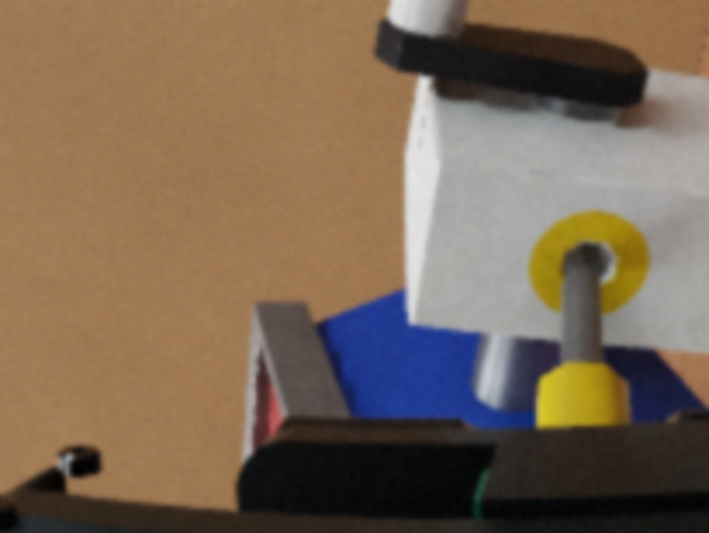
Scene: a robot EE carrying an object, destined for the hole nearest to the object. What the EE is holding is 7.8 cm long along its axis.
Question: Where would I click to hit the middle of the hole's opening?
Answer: (589, 266)
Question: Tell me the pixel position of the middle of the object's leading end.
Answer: (581, 269)
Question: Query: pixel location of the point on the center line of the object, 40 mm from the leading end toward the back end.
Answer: (582, 407)
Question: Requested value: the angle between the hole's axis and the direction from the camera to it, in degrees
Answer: 30.7°
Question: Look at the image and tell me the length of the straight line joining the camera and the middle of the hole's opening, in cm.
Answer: 21.2 cm
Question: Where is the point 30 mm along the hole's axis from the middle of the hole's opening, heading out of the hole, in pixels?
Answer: (618, 342)
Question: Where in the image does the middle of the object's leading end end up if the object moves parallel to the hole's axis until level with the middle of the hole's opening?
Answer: (580, 266)
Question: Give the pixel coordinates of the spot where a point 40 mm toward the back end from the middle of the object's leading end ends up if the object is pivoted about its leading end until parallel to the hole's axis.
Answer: (619, 378)
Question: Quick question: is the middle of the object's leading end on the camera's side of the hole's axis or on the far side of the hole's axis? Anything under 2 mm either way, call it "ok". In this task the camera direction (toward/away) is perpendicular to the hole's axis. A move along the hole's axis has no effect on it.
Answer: ok
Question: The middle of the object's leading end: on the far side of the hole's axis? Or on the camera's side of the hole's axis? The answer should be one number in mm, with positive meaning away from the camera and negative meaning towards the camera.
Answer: -0.6
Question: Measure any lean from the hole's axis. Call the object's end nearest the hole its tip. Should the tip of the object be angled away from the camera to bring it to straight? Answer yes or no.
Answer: yes
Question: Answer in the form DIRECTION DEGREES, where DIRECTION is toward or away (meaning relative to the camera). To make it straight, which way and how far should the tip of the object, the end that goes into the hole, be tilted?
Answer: away 6.5
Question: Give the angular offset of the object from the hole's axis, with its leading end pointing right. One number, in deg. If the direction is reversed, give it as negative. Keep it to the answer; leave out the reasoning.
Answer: 11.6
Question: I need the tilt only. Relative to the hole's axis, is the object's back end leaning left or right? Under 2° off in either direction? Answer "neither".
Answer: Left
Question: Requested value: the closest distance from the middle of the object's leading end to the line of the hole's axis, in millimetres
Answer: 2.1 mm
